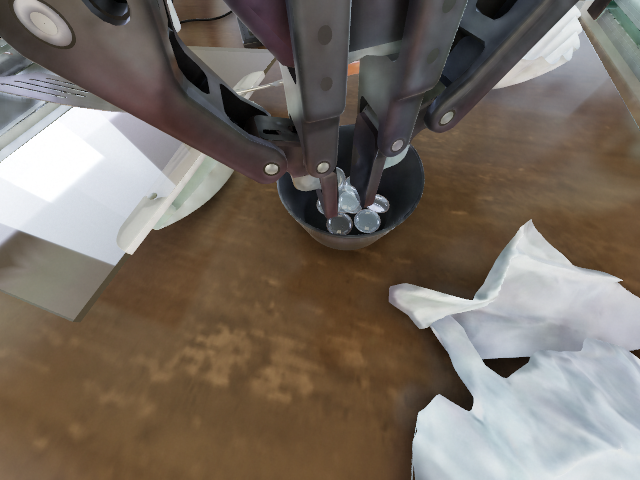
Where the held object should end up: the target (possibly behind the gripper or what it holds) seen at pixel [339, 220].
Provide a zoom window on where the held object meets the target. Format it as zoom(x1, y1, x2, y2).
zoom(300, 160, 400, 260)
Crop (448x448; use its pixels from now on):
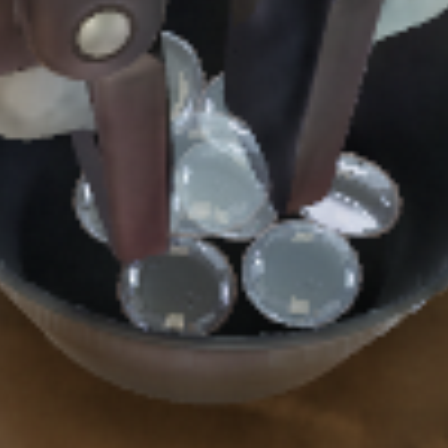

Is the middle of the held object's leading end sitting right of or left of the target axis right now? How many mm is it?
Right, 2.1 mm

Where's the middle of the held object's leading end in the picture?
(199, 189)

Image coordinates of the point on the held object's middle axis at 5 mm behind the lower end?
(199, 164)

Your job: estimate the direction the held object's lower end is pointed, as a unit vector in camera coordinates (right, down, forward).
[0.10, 0.50, 0.86]

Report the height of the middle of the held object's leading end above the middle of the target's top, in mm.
22.7 mm

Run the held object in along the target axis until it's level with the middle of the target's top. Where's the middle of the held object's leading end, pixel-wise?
(191, 275)
